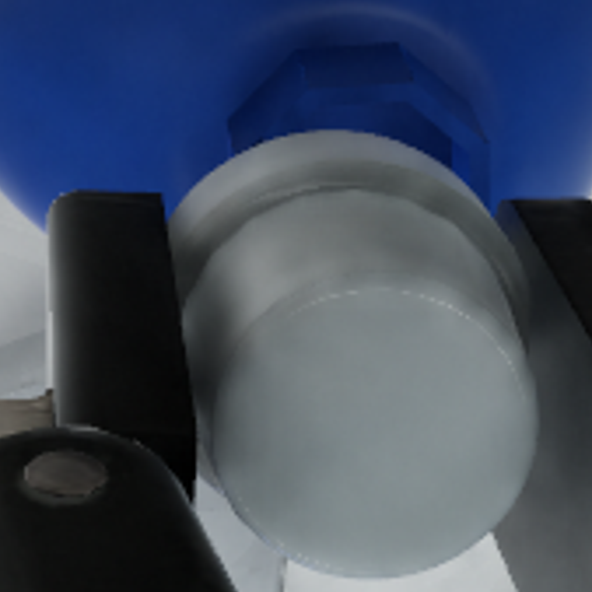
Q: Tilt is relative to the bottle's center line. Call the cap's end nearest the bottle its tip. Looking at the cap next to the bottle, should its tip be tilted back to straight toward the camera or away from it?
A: Its tip should be tilted back toward the camera.

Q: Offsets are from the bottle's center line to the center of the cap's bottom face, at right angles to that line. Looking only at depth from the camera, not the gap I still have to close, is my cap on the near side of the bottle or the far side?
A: It's on the near side.

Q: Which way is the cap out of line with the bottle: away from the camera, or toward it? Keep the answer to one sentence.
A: It is out of line toward the camera.

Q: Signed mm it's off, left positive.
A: 4.8 mm

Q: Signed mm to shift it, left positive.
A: -4.8 mm
